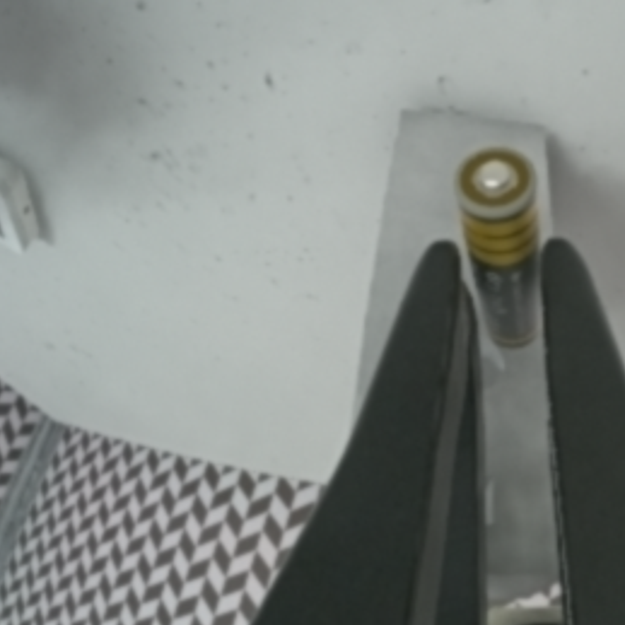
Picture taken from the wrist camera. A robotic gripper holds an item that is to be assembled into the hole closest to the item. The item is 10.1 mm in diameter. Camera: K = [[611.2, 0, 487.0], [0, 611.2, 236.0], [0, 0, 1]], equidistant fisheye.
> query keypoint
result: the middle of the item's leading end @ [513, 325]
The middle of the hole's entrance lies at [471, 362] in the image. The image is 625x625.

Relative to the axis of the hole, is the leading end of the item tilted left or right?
Right

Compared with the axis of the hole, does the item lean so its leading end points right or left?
Right

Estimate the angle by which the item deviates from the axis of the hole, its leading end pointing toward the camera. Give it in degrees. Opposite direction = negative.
-11

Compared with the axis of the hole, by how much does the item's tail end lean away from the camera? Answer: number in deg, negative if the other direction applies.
-11

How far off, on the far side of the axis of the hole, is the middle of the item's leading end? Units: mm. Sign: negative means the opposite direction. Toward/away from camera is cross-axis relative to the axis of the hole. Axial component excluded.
5

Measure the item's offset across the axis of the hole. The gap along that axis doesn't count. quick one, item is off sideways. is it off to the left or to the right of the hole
to the right
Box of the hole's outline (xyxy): [438, 333, 503, 392]
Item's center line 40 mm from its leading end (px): [496, 190]
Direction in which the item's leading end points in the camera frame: [0.09, 0.53, 0.84]
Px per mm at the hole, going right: 5.4
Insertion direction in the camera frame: [-0.14, 0.63, 0.76]
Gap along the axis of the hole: 9 mm
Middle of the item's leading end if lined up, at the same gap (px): [476, 339]
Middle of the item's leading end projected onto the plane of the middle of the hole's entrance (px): [506, 348]
